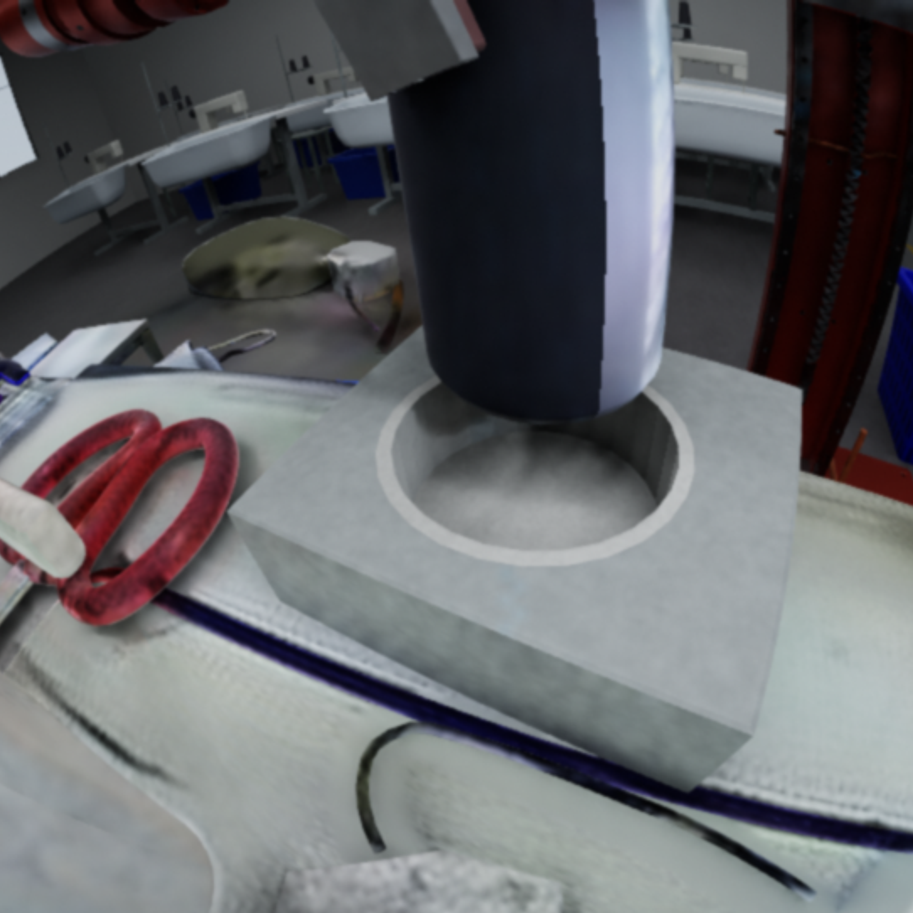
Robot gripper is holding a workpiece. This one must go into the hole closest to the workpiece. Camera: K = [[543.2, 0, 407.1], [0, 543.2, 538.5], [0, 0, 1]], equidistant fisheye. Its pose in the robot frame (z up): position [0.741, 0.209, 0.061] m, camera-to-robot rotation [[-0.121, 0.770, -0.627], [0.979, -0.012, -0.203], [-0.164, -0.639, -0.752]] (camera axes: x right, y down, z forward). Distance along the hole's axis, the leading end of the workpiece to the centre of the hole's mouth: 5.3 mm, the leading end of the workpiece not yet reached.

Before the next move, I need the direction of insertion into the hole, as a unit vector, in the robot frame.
[0.00, 0.00, -1.00]

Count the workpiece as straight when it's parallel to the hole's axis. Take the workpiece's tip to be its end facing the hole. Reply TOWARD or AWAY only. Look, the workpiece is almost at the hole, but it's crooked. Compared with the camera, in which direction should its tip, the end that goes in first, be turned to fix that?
TOWARD

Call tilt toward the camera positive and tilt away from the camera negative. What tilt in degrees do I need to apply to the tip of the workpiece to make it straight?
+5°

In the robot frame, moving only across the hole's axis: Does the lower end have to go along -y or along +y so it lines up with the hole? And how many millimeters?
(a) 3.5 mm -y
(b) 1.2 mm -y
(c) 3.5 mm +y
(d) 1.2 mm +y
a

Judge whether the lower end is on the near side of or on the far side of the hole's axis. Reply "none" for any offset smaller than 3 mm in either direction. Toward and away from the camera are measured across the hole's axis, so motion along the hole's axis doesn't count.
Far side

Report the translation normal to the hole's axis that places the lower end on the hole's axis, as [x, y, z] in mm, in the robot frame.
[24.4, -3.5, 0.0]

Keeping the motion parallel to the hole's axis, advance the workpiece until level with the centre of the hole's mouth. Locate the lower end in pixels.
(544, 370)

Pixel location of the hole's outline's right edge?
(677, 440)

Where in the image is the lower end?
(544, 351)

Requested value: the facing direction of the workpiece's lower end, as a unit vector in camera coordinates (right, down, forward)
[0.18, 0.57, 0.80]

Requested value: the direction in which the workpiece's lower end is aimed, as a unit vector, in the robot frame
[-0.09, 0.00, -1.00]

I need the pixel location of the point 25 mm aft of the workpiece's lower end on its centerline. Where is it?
(541, 255)

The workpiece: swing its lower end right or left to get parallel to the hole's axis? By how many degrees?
0°

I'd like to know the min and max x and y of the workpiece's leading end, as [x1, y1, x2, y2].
[434, 297, 653, 426]

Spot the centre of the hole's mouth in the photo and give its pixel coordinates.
(535, 435)

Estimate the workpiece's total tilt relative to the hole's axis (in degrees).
5°
